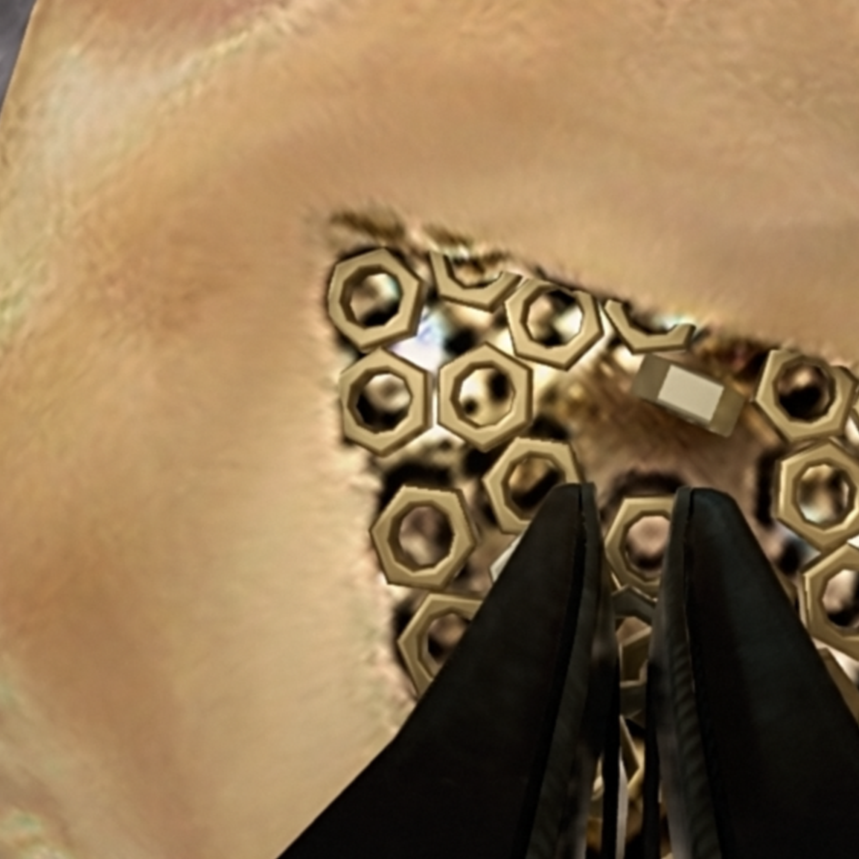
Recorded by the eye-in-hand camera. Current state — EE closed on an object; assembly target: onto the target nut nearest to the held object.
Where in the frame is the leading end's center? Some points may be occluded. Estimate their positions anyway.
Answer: [627, 647]

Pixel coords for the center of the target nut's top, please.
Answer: [582, 761]

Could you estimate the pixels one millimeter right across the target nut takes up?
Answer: 12.7

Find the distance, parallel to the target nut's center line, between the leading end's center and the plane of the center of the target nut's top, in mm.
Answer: Hard to tell when looking along the axis: roughly 3 to 15 mm. A side view would settle it.

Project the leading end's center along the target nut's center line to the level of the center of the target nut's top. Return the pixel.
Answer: [627, 638]

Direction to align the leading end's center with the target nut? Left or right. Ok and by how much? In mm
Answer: 3.5 mm left

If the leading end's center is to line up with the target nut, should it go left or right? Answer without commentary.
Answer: Left

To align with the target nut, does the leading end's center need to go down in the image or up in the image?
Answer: Down

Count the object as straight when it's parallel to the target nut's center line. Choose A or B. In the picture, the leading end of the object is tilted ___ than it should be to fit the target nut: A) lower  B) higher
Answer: A

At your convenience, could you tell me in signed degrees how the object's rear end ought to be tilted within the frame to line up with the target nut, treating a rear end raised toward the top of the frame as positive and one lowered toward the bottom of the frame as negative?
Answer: -4°

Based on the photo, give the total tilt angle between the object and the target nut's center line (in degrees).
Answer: 4
